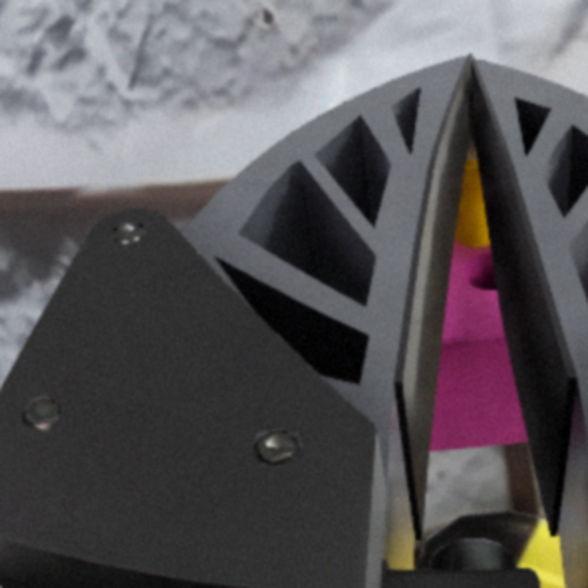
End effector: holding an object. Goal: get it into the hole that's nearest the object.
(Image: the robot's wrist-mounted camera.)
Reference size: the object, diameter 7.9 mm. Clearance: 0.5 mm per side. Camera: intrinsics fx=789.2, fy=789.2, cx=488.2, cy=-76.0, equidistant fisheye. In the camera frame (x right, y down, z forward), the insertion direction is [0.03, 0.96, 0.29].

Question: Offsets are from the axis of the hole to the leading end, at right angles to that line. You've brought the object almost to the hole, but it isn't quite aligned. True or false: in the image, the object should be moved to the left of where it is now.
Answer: False
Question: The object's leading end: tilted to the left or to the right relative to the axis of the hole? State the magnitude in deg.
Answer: right, 1°
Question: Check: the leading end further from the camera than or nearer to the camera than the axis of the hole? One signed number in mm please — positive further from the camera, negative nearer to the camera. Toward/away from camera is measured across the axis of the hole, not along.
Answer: 9
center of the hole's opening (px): [491, 271]
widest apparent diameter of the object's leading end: 48 px
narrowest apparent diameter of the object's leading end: 30 px
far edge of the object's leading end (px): [475, 218]
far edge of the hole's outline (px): [490, 253]
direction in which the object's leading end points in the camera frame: [0.04, 0.96, 0.29]
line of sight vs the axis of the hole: 48°
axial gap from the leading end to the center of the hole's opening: 1 mm
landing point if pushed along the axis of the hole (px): [476, 236]
